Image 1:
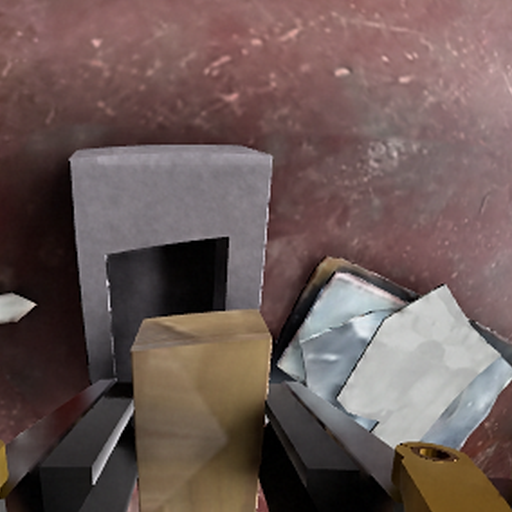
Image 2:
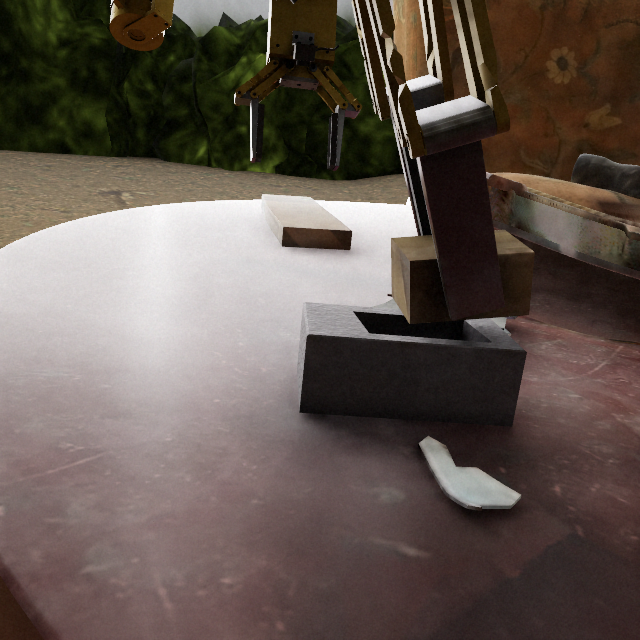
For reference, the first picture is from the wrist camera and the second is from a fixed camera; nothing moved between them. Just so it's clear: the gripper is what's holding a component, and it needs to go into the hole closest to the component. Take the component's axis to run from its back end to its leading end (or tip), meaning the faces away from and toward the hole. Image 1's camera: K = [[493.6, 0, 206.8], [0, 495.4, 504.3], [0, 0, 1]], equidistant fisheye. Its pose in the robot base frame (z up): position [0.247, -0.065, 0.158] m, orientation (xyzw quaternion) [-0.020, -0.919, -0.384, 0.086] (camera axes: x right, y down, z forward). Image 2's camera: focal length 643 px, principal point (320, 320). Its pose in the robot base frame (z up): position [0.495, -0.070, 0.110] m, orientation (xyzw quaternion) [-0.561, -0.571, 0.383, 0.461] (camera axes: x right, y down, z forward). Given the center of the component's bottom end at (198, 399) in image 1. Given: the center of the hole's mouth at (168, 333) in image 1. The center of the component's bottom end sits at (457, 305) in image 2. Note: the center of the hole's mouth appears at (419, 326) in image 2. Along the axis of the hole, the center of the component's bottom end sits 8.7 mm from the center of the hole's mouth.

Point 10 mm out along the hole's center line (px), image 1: (172, 349)
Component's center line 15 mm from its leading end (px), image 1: (198, 422)
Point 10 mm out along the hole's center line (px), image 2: (423, 303)
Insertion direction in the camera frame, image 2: [-0.10, 0.95, 0.28]
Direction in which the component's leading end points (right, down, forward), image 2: [0.06, 0.90, 0.44]
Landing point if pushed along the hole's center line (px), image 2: (454, 324)
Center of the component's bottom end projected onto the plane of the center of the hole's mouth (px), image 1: (194, 383)
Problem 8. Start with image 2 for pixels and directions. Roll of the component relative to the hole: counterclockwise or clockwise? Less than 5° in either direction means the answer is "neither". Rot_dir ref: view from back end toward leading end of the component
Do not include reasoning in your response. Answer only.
neither
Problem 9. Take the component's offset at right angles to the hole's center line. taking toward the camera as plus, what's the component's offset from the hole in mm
-11.7 mm
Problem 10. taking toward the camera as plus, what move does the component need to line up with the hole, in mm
+11.7 mm
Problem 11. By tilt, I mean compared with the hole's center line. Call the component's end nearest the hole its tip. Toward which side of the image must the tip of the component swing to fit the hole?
Left
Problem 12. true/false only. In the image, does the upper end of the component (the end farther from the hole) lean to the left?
true
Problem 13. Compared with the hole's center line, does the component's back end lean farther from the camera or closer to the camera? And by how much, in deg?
12° closer
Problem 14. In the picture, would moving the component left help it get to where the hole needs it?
Yes
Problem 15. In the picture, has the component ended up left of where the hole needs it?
No
